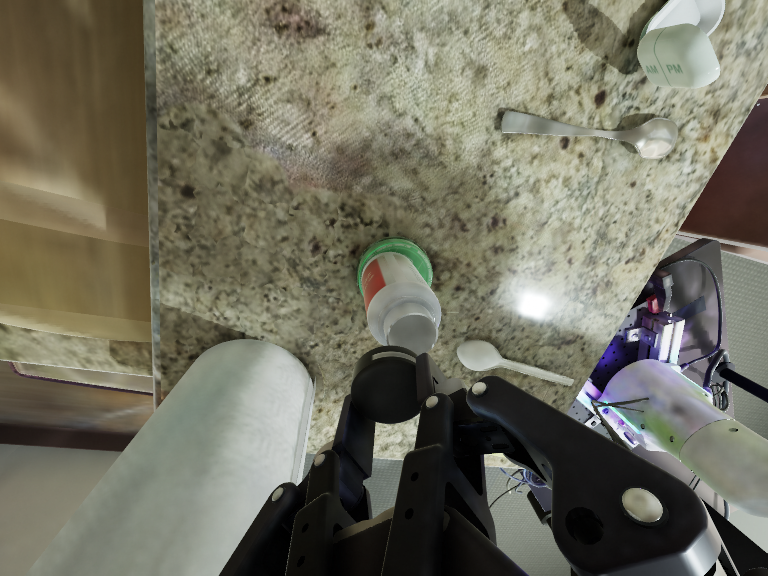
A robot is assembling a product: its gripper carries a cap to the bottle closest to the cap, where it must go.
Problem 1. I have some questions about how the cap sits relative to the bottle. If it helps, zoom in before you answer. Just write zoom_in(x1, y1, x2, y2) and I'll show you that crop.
zoom_in(270, 260, 440, 430)
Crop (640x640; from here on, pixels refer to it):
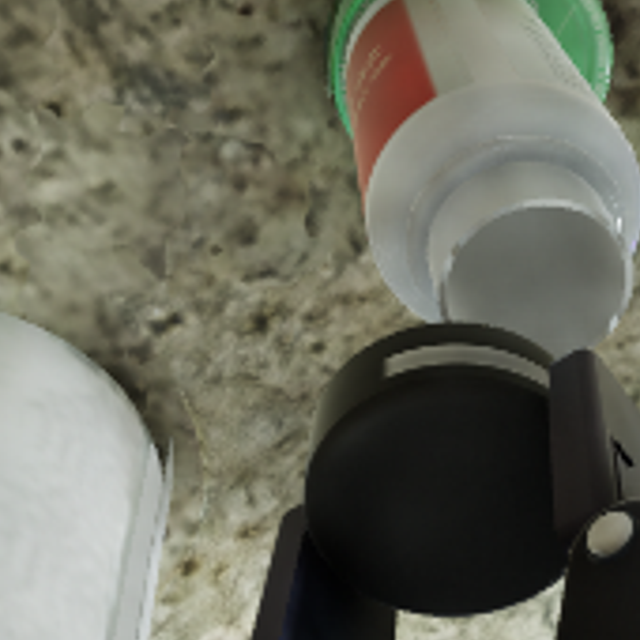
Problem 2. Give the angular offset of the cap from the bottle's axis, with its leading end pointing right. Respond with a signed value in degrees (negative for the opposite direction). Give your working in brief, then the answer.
Leading end at (450, 437)
10 mm back along its center line: (453, 486)
If it were straight, that would be at (460, 486)
The difference has a component of 6.9 px left
At about 7.43 px/mm, that's 6.9 / 7.43 = 0.9 mm
Its back end leans asin(0.9 / 10) = 5° that way, so its leading end points right
Answer: 5
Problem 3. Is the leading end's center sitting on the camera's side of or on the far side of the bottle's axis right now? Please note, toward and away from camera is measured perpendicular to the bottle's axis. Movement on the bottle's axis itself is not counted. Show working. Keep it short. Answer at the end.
Leading end at (450, 437), bottle at (536, 287)
Gap along the axis ≈ 20.7 mm
Pushed straight on, it lands at (432, 353)
Its miss has a component of 32.6 px away from the camera
Scale that way ≈ 5.26 px/mm
Offset = 32.6 / 5.26 = 6.2 mm
Answer: Far side
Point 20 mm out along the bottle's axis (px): (566, 362)
